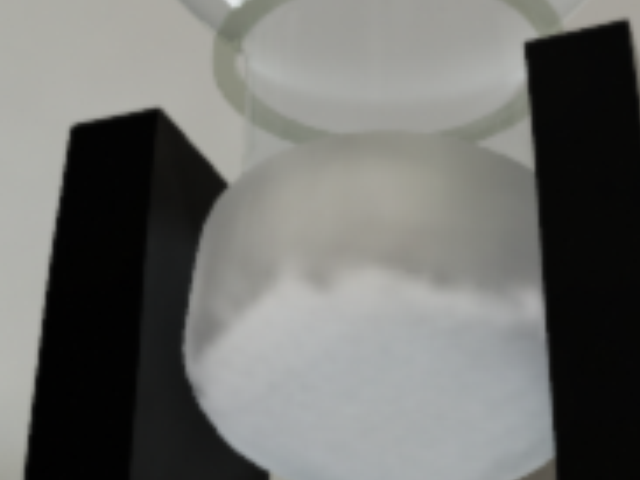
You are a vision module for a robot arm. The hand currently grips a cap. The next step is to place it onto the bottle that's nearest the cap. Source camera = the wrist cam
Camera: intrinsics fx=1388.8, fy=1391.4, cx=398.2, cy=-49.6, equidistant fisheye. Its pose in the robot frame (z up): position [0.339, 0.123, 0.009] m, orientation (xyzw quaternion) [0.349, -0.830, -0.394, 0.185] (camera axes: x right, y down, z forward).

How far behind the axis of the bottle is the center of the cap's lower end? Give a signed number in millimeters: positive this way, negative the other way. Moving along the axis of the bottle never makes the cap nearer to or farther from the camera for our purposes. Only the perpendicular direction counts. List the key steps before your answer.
Leading end at [398, 271], bottle at [394, 182]
Gap along the axis ≈ 7.2 mm
Pushed straight on, it lands at [395, 183]
Its miss has a component of 0.5 px away from the viewer
Scale that way ≈ 6.52 px/mm
Offset = 0.5 / 6.52 = 0.1 mm
Final answer: +0.1
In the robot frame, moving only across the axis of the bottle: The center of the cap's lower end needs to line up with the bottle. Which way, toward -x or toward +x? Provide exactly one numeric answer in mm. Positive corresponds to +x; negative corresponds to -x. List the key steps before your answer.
Move to the right ≈ 0.0 mm, along [-0.68, -0.74, 0.00]
Move away from the viewer ≈ -0.1 mm, along [-0.74, 0.68, 0.00]
x: 0.0 × -0.68 + -0.1 × -0.74 = 0.1 mm
Final answer: +0.1
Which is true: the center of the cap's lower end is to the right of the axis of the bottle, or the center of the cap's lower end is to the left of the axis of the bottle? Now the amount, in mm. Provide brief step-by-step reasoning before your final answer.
Leading end at [398, 271], bottle at [394, 182]
Gap along the axis ≈ 7.2 mm
Pushed straight on, it lands at [395, 183]
Its miss has a component of 0.7 px to the right
Scale that way ≈ 13.55 px/mm
Offset = 0.7 / 13.55 = 0.1 mm
Final answer: right, 0.1 mm
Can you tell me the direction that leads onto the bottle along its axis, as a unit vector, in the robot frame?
[0.00, 0.00, -1.00]
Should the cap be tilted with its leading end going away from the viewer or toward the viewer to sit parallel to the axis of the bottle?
toward
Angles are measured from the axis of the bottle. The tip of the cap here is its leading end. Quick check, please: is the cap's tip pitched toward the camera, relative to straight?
No
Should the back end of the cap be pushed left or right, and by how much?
Right, 5°
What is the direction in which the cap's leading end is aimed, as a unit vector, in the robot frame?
[-0.26, 0.13, -0.96]
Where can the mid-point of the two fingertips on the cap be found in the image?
[376, 137]
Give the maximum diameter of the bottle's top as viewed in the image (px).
304 px
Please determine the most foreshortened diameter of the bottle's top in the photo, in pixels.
147 px
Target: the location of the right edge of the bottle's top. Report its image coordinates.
[547, 176]
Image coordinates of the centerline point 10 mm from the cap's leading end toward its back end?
[390, 382]
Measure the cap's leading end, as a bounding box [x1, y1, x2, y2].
[202, 124, 598, 389]
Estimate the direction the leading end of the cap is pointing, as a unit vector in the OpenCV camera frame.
[0.05, -0.58, 0.82]
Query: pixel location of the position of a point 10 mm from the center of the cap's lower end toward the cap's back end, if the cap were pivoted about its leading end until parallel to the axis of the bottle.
[403, 402]
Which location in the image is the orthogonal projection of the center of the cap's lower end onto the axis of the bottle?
[397, 270]
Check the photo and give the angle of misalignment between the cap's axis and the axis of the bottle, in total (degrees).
17°
